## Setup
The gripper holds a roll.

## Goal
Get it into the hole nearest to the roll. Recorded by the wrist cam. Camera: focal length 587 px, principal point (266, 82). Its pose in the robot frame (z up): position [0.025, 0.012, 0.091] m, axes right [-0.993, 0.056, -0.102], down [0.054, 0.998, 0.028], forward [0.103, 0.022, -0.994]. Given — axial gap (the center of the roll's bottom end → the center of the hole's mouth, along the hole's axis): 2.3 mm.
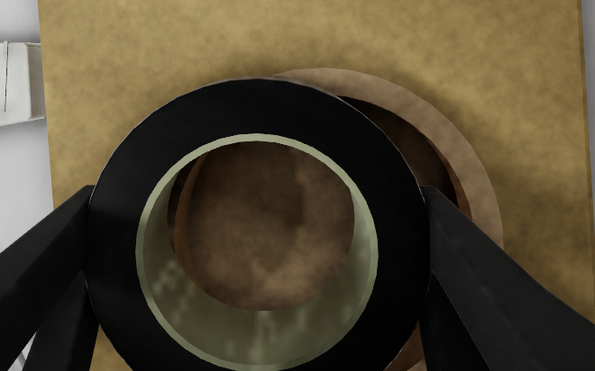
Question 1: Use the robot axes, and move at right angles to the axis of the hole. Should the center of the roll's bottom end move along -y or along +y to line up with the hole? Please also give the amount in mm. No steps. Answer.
6.1 mm +y

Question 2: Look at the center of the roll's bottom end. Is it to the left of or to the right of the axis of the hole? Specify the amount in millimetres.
12.8 mm left

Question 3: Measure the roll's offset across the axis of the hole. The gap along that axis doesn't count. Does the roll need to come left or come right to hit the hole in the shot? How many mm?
Right, 12.8 mm

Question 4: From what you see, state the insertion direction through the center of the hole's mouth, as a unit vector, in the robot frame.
[0.00, 0.00, -1.00]

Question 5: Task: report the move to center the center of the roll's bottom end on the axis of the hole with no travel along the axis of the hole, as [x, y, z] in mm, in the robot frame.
[-11.5, 6.1, 0.0]

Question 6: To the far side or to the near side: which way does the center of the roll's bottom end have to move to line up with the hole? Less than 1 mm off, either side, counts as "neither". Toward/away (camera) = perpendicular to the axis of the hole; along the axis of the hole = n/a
far side

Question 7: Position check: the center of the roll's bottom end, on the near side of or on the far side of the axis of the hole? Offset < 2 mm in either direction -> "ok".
near side

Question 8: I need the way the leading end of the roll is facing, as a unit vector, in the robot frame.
[0.08, -0.02, -1.00]

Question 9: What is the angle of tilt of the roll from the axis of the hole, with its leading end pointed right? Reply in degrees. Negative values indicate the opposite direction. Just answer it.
-5

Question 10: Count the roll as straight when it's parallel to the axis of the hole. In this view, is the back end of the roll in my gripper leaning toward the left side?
No
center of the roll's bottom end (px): (260, 218)
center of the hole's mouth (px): (320, 244)
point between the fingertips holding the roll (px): (259, 210)
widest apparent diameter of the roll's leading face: 289 px
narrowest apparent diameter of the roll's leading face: 283 px
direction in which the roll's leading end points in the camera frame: [0.02, -0.05, 1.00]
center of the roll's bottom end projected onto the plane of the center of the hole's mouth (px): (261, 215)
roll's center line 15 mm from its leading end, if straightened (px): (250, 241)
